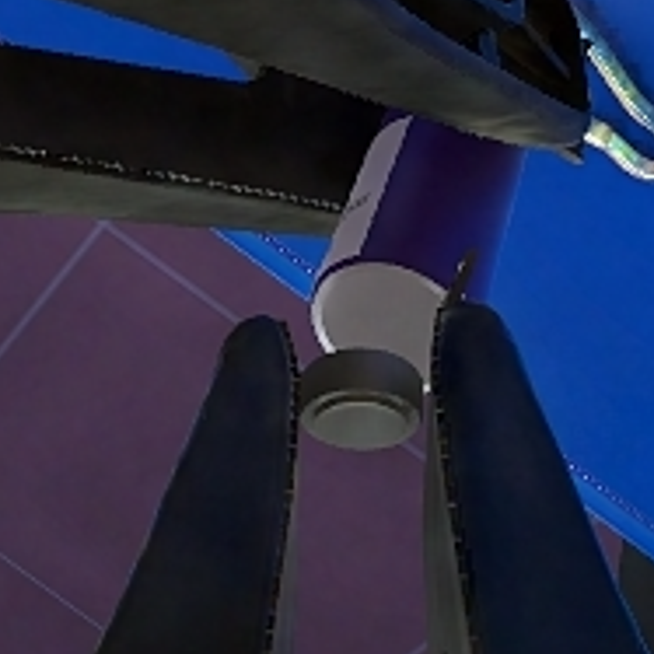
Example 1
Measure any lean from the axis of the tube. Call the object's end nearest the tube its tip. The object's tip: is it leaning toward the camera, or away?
toward
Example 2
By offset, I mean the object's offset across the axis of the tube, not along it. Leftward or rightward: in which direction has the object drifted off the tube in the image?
Leftward
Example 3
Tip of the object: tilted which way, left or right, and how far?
18° to the left
